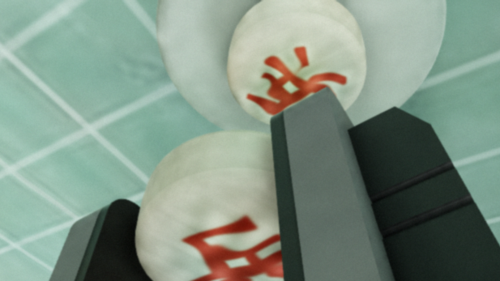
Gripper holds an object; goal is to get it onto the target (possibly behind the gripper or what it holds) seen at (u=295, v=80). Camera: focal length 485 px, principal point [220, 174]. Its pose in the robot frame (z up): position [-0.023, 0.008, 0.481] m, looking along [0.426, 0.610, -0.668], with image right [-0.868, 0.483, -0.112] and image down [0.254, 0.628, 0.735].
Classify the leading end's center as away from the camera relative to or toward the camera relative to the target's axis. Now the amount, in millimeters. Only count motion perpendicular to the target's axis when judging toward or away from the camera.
Toward, 2 mm

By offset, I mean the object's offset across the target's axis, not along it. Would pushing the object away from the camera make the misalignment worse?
No

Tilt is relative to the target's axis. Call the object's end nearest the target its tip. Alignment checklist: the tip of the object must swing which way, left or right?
right

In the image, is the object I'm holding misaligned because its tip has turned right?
No

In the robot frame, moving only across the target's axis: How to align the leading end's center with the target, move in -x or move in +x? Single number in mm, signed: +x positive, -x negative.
-5

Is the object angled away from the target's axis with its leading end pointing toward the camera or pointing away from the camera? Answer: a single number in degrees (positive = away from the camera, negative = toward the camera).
+9

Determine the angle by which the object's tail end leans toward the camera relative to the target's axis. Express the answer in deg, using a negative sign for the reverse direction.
+9

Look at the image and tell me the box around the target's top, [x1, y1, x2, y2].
[226, 17, 366, 131]

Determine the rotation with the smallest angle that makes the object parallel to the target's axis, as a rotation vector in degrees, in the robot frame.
[-6, 8, 0]

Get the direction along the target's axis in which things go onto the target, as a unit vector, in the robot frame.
[0.00, 0.00, -1.00]

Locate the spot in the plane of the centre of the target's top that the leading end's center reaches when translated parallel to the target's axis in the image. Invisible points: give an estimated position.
[254, 67]

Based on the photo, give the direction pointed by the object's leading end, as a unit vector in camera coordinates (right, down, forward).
[0.04, -0.63, 0.78]
